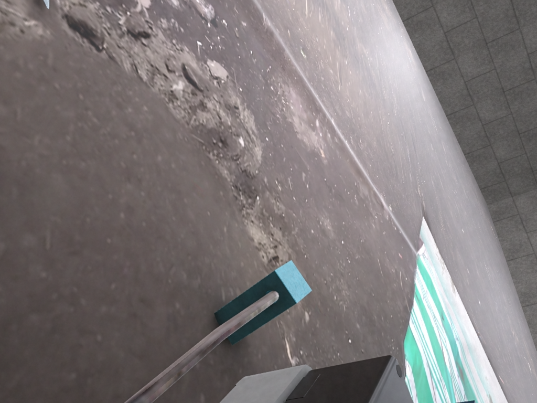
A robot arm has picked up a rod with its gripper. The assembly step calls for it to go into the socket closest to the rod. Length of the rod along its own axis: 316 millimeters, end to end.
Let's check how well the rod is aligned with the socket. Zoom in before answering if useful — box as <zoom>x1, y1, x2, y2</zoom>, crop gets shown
<zoom>230, 250, 330, 350</zoom>
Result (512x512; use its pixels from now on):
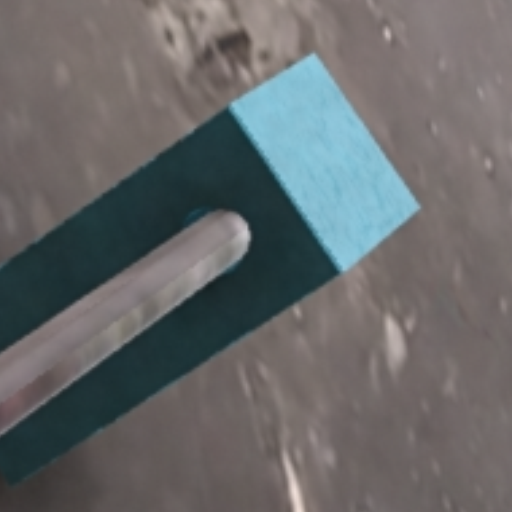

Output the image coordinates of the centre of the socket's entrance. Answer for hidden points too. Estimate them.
[212, 240]

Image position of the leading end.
[231, 231]

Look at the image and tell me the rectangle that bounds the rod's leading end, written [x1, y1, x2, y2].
[208, 207, 253, 254]

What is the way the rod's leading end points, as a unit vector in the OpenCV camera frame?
[0.41, -0.13, 0.90]

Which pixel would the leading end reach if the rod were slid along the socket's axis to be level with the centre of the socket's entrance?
[250, 216]

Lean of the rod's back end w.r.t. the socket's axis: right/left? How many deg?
0.0°

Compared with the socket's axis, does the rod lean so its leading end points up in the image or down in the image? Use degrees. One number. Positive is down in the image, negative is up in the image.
-0.7

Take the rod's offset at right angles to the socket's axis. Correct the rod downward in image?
Yes

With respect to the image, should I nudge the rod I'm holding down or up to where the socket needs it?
down

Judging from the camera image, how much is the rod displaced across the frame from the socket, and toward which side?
6 mm toward the right

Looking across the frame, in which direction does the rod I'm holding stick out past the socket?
To the right.
